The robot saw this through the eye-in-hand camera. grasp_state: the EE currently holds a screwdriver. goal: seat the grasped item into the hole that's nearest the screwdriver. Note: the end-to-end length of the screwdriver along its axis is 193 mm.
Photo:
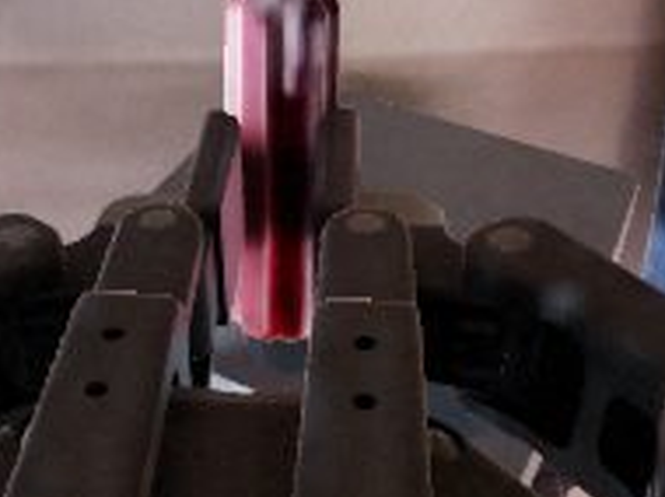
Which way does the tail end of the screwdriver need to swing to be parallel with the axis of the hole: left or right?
left

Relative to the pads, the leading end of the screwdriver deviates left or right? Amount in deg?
left, 1°

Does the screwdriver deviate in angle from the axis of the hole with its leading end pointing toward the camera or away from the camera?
toward

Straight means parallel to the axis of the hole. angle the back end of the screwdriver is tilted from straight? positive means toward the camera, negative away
-19°

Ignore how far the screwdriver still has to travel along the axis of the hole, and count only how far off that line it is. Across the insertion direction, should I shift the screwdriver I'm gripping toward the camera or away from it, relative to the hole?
I should shift it away from the camera.

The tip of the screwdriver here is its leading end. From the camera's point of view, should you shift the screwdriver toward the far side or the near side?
The far side
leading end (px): (280, 323)
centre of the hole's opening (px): (297, 331)
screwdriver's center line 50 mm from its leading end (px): (279, 80)
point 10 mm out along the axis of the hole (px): (296, 302)
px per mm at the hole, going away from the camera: 3.6
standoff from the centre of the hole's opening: 0.0144 m
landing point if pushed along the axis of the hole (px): (283, 365)
